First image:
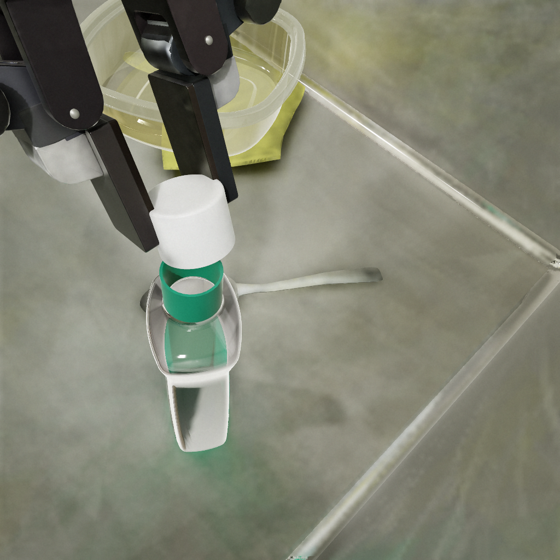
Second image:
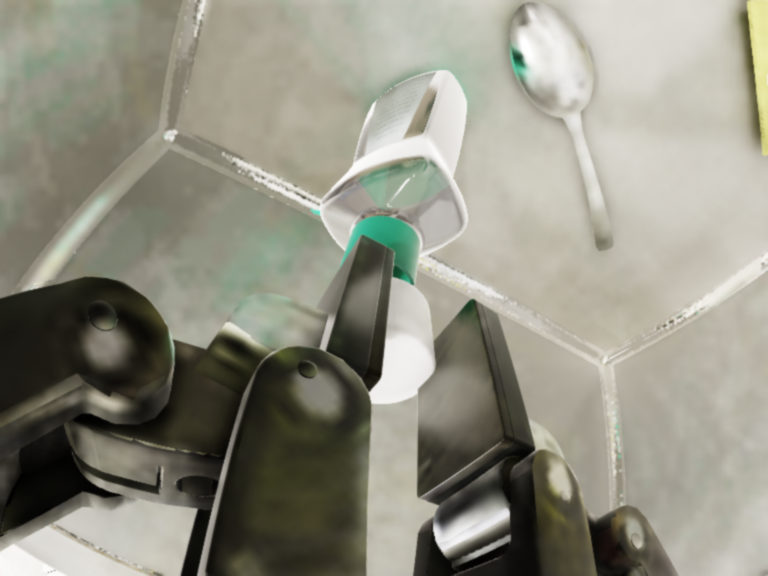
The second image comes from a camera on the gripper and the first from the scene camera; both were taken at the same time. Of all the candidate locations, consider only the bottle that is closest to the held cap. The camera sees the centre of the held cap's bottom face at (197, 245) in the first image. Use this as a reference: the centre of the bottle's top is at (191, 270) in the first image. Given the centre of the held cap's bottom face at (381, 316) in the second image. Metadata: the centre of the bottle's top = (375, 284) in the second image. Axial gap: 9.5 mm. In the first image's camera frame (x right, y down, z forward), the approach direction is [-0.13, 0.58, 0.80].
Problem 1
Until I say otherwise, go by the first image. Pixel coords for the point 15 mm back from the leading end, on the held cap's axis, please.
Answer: (185, 202)
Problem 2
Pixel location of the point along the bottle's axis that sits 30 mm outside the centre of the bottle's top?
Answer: (188, 202)
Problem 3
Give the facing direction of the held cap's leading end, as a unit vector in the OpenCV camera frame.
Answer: [0.11, 0.75, 0.65]
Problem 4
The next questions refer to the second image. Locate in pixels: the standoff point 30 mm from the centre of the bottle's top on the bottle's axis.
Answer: (350, 389)
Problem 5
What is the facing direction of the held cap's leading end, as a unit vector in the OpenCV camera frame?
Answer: [0.02, -0.54, 0.84]
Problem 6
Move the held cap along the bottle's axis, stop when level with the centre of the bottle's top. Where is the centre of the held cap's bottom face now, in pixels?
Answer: (388, 287)
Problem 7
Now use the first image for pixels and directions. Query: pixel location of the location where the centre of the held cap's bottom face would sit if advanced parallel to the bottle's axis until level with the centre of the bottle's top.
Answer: (198, 264)
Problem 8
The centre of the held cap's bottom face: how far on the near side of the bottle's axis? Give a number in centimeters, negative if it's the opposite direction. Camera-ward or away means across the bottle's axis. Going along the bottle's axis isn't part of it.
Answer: -0.3
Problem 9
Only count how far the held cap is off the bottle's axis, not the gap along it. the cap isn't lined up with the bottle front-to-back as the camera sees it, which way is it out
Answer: back, away from the camera
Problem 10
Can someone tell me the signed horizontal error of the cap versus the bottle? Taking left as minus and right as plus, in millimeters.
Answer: +2 mm
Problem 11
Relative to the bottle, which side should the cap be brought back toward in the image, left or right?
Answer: Left
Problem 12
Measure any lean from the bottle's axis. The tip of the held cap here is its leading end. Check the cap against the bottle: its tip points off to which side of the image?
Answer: Right
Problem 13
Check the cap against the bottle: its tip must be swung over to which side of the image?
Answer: Left
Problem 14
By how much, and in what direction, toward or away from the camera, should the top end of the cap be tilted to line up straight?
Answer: 15° toward the camera
